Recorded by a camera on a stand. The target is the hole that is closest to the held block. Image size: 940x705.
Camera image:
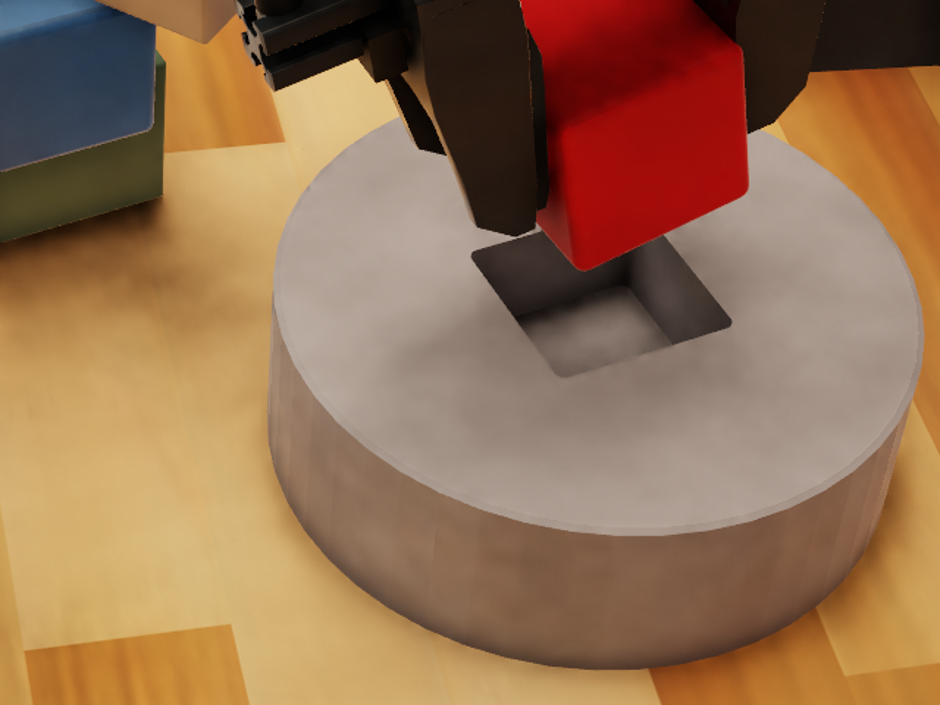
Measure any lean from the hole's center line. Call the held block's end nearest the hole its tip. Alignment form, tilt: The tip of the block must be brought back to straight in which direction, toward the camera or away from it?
The tip must be brought back 4° toward the camera.

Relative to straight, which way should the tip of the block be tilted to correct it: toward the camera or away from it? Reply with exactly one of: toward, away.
toward

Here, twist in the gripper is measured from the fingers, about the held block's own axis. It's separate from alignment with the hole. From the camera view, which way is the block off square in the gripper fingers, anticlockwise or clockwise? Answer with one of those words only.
anticlockwise

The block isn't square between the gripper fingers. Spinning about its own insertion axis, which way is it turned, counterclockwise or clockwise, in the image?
counterclockwise

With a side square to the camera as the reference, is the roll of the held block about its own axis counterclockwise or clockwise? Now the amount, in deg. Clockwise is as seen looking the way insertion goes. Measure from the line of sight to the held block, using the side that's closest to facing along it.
counterclockwise, 28°

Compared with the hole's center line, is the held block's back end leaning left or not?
yes

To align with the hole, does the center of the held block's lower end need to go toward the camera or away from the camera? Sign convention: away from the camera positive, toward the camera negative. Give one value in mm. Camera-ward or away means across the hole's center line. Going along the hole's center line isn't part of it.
0

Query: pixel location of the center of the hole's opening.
(600, 288)

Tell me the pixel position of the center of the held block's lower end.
(615, 180)

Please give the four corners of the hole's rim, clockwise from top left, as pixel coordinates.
(466, 252), (638, 203), (736, 325), (559, 380)

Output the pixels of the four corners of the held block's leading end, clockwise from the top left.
(480, 164), (648, 87), (753, 196), (580, 279)

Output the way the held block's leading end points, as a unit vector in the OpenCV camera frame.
[0.10, 0.68, 0.73]

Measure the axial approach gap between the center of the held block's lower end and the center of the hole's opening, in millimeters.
22 mm

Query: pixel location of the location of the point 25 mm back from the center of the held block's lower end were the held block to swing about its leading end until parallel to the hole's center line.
(636, 47)

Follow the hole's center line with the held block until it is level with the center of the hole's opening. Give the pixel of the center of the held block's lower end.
(598, 287)
